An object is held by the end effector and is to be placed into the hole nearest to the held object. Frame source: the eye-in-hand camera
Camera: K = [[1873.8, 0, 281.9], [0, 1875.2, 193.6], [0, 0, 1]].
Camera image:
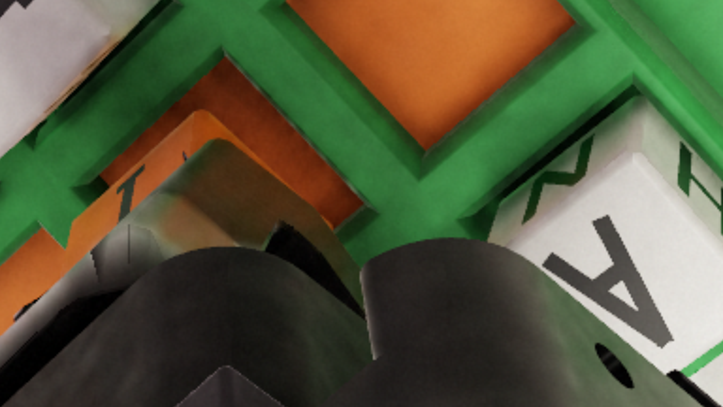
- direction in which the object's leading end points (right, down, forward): [0.01, -0.46, 0.89]
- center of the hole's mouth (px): [221, 200]

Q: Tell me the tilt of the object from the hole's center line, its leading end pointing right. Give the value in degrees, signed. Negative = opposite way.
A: -12.0

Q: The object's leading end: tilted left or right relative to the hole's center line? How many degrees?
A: 12.0° left

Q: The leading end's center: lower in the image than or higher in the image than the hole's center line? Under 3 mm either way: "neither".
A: neither

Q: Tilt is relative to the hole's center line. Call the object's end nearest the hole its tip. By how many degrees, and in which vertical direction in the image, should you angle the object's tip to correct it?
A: 7.5° down

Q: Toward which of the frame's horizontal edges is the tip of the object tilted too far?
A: Toward the top edge
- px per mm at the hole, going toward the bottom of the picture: 8.9

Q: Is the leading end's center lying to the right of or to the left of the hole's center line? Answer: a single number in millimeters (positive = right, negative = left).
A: -0.9

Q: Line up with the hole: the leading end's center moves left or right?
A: right
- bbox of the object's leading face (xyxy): [67, 100, 338, 340]
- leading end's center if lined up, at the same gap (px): [211, 214]
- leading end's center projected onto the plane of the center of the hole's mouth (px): [213, 211]

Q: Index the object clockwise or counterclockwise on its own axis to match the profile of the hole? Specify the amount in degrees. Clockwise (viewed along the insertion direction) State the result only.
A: 1.2° counterclockwise
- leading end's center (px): [203, 224]
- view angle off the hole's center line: 24.5°
